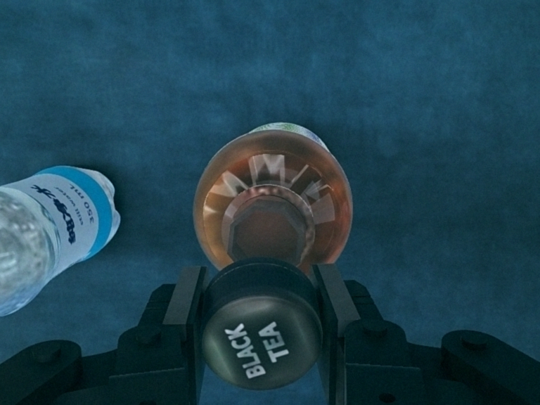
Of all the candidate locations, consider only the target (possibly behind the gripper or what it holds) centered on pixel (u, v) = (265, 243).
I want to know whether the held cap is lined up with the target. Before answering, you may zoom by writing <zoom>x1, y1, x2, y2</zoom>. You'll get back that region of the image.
<zoom>160, 165, 400, 405</zoom>
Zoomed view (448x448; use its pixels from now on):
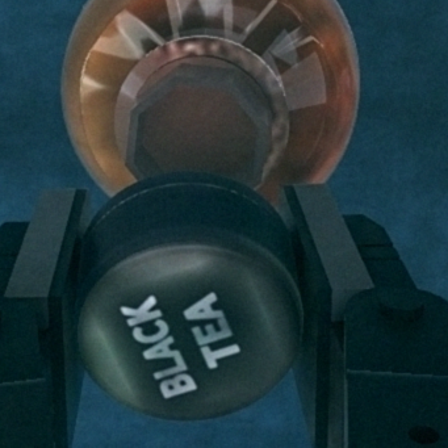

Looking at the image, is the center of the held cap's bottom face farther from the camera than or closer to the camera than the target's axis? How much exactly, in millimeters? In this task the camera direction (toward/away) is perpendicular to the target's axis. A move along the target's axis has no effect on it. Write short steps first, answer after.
Leading end at [186, 263], target at [196, 146]
Gap along the axis ≈ 29.6 mm
Pushed straight on, it lands at [198, 201]
Its miss has a component of 53.1 px farther from the camera
Scale that way ≈ 5.8 px/mm
Offset = 53.1 / 5.8 = 9.2 mm
Answer: farther, 9.2 mm

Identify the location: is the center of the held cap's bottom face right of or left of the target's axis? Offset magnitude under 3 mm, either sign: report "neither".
neither

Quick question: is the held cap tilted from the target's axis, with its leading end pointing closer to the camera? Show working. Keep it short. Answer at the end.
If it were straight, the held cap would be seen about 21° from end-on
It's seen about 34° from end-on
Its tail end leans 34 - 21 = 13° farther from the camera, so its leading end points closer to the camera
Answer: yes

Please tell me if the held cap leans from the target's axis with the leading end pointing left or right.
left

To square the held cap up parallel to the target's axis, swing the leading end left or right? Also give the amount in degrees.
right, 7 deg

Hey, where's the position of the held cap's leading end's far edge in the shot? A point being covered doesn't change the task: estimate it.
[165, 348]

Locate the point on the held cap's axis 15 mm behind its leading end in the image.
[189, 331]

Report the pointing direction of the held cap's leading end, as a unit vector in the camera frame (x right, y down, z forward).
[-0.04, -0.40, 0.91]

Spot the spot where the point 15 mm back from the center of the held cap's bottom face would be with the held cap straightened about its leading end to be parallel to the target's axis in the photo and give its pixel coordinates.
[178, 305]
